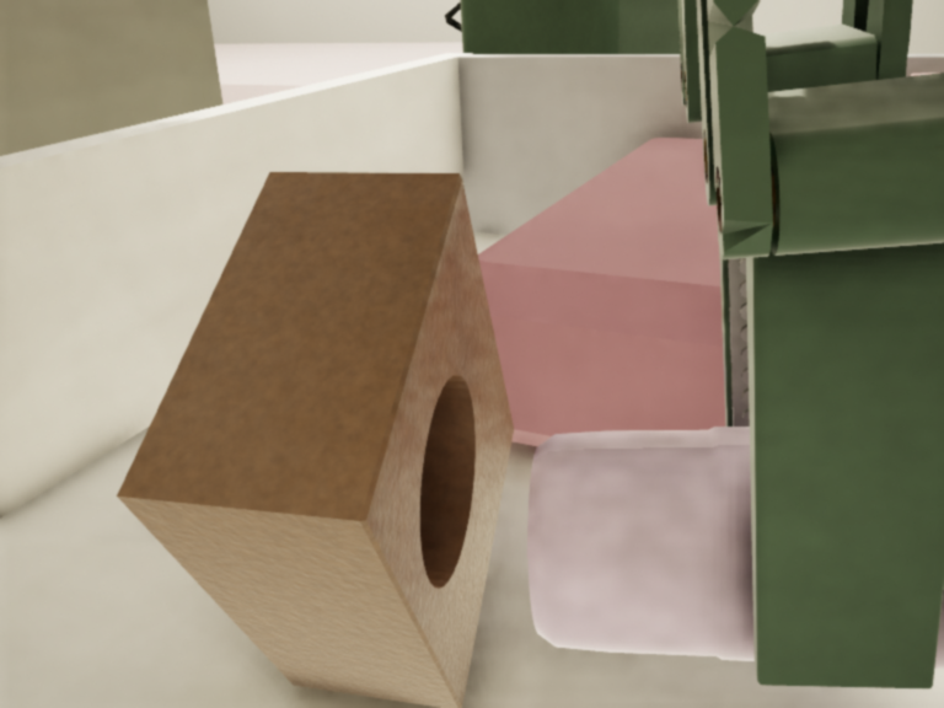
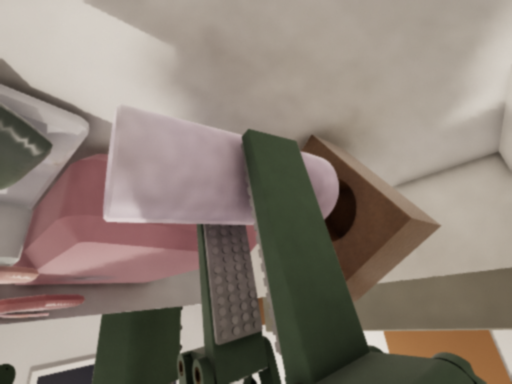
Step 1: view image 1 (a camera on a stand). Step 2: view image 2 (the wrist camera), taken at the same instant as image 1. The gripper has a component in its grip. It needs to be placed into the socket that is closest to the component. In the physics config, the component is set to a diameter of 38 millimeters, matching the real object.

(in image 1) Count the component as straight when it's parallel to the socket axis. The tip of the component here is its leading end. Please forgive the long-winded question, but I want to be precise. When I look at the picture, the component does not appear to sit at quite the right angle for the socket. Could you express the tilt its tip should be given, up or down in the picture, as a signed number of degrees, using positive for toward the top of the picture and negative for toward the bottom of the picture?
+4.9°
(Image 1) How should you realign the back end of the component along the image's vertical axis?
Tilt it down
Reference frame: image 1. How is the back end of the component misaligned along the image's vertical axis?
Tilted up
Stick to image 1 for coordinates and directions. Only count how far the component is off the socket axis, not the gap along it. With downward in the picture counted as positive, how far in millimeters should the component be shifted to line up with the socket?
-9 mm
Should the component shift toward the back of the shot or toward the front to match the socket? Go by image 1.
Toward the back
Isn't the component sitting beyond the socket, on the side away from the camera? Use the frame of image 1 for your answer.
No
